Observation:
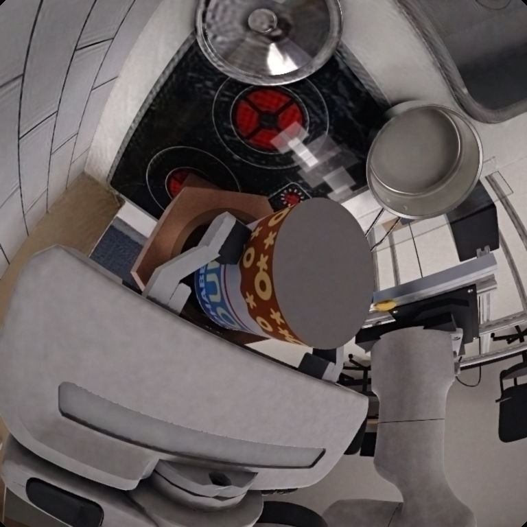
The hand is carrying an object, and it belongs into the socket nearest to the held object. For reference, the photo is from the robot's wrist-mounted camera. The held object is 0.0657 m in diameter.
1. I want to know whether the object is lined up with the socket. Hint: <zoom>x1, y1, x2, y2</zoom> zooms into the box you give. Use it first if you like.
<zoom>150, 140, 420, 410</zoom>
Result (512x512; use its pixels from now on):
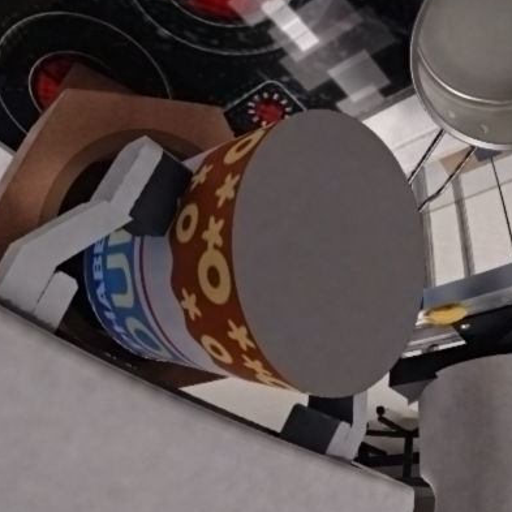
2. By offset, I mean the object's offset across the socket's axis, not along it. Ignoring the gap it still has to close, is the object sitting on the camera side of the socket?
No
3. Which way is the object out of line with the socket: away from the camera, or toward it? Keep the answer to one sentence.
It is out of line away from the camera.
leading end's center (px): (172, 267)
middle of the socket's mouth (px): (152, 244)
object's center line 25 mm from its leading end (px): (211, 263)
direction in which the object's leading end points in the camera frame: [-0.56, 0.10, 0.83]
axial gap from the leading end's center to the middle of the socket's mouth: 3 mm
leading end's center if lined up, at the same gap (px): (155, 244)
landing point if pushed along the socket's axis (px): (168, 266)
